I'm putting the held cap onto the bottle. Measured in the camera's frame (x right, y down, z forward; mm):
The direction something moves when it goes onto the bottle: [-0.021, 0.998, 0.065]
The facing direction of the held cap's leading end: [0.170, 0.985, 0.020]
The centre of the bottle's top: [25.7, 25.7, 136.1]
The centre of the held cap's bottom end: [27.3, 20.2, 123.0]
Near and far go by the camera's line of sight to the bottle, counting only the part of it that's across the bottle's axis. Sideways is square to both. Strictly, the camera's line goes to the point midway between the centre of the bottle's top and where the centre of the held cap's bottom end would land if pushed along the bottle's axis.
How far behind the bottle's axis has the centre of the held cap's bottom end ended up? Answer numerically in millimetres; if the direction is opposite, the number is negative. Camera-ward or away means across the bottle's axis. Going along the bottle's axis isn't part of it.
-12
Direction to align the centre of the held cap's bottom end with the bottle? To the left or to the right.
left
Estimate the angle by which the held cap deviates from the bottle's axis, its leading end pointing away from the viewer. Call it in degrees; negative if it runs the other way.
0
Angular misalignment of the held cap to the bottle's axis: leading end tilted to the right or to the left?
right
